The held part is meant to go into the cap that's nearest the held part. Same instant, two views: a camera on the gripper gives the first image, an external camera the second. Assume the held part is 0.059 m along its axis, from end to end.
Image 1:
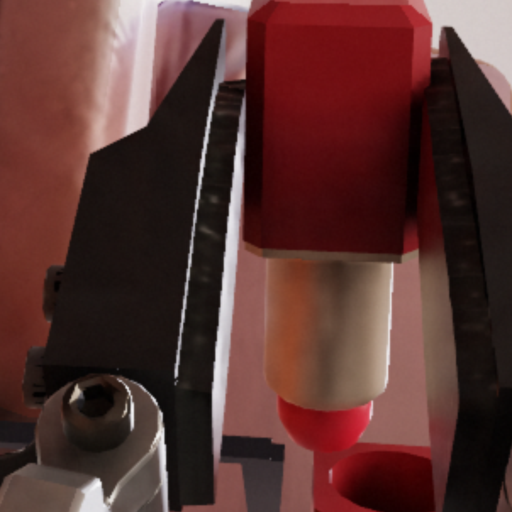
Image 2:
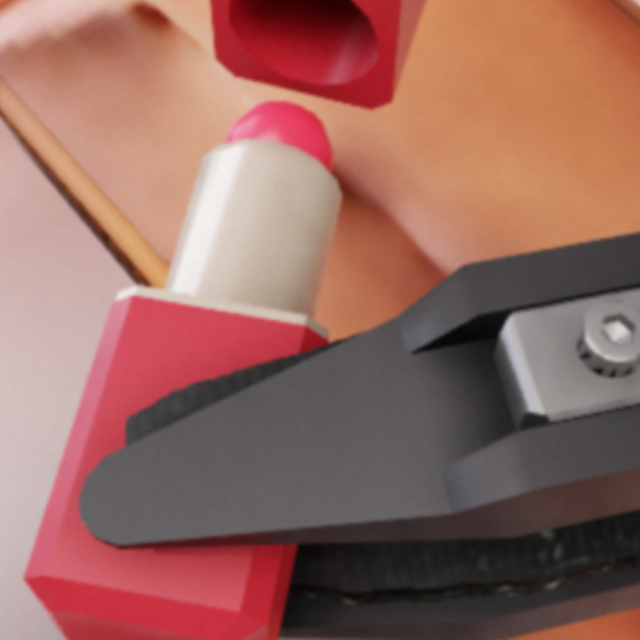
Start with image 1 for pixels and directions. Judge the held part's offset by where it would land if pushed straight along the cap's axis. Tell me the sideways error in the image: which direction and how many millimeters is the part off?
Left, 9.3 mm
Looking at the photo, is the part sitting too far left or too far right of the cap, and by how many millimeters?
Too far left, 9.3 mm
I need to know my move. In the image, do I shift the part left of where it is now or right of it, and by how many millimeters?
Right of it, 9.3 mm
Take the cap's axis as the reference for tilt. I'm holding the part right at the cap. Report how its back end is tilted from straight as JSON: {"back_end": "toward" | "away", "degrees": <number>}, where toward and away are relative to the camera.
{"back_end": "toward", "degrees": 5}
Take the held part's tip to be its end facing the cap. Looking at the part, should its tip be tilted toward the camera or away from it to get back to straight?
toward
